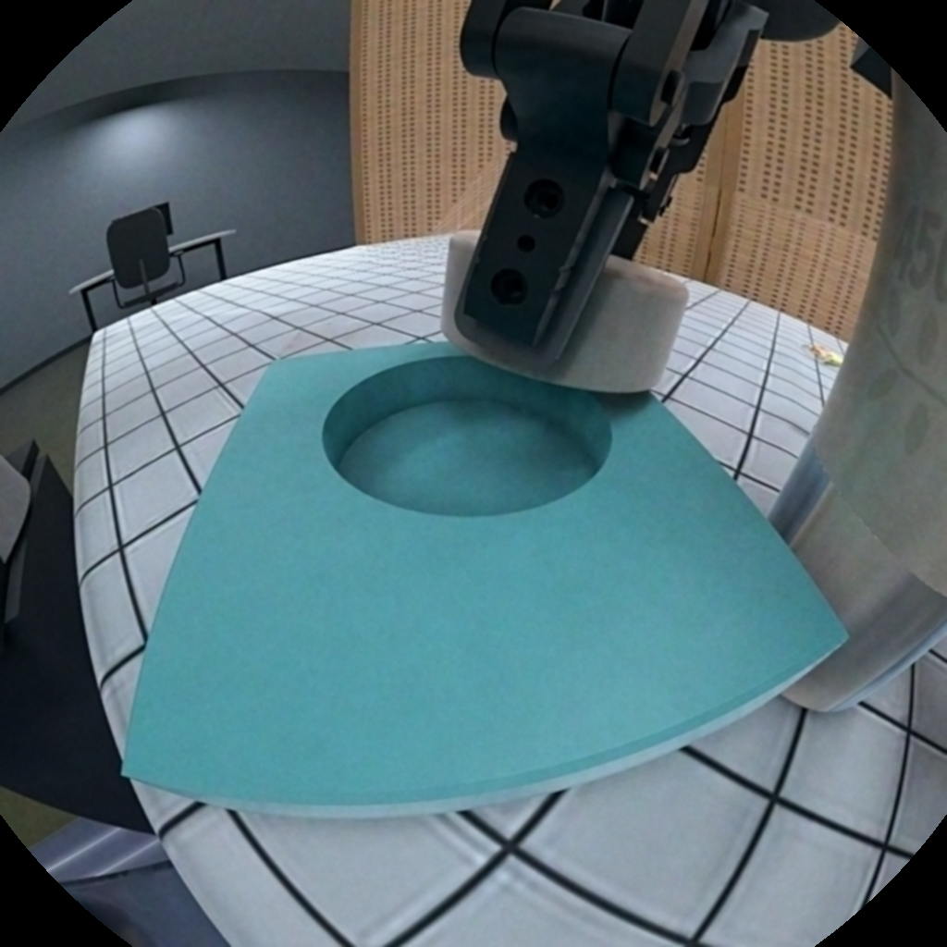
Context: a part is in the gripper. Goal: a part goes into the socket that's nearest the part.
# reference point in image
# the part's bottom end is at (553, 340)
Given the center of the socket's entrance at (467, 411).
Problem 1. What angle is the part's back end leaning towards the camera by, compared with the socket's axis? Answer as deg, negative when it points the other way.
-3
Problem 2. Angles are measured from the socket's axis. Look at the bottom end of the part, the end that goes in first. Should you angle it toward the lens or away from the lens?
away
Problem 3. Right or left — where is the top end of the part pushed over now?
It is pushed over to the right.
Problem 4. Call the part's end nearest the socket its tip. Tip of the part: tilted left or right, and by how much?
Left by 7°
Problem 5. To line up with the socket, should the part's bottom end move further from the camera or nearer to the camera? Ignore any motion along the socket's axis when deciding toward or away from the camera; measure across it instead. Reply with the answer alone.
Nearer
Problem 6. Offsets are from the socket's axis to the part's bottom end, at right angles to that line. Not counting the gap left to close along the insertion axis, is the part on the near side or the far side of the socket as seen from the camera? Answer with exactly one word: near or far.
far
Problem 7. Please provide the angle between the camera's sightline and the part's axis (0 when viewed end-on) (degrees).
73
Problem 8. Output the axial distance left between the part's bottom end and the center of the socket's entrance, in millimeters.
8.8
